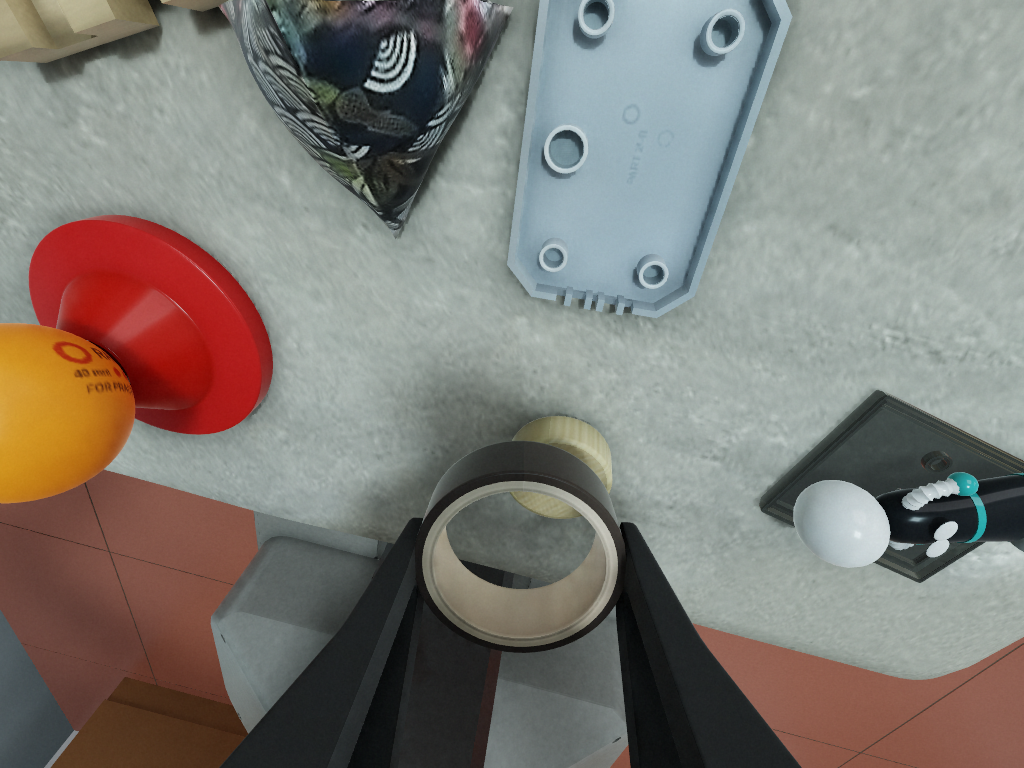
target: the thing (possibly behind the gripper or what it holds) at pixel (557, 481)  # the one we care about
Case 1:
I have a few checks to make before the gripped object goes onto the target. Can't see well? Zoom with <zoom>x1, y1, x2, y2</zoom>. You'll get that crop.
<zoom>360, 390, 670, 700</zoom>
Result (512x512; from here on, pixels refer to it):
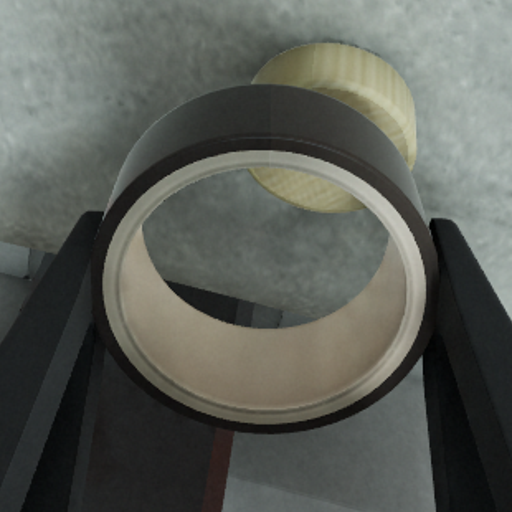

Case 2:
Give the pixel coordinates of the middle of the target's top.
(325, 151)

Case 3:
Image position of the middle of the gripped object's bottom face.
(265, 224)

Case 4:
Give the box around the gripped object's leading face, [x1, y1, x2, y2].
[111, 82, 419, 351]

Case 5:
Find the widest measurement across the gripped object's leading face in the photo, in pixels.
308

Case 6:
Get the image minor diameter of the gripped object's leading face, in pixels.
268

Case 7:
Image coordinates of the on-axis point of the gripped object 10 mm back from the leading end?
(264, 263)

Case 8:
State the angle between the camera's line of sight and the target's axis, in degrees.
43

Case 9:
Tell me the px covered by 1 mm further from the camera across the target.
4.2

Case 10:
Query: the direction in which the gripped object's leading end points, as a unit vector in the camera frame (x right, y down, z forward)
[0.03, -0.29, 0.96]

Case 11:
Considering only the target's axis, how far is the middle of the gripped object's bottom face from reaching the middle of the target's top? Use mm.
20.4 mm

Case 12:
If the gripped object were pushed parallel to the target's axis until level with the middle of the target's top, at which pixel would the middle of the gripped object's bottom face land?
(279, 137)

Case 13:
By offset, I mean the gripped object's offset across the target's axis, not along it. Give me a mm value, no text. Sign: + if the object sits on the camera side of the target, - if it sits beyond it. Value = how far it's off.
1.9

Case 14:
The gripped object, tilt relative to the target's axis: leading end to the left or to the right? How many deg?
5° left

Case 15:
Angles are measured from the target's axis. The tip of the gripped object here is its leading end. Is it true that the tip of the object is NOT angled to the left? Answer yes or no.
no

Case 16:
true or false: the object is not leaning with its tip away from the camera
false
